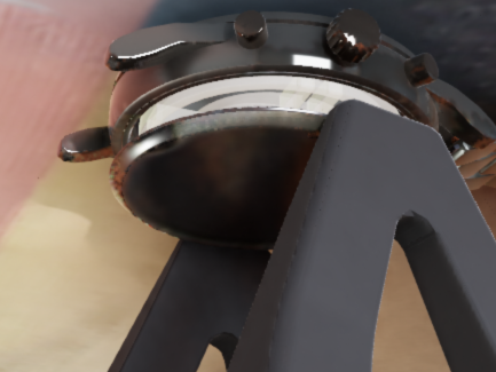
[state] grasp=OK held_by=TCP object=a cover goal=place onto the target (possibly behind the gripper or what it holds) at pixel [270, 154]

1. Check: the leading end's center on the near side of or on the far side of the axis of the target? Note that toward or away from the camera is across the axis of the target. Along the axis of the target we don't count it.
near side

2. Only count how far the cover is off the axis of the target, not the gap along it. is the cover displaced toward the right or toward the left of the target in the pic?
toward the left

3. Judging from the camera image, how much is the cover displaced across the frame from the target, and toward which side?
1.2 mm toward the left

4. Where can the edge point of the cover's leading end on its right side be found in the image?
(410,177)

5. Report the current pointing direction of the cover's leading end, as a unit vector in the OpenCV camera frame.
[0.00, -0.89, 0.46]

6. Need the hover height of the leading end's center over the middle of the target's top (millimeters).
5.5

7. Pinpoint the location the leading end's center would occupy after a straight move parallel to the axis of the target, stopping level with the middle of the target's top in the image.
(261,141)
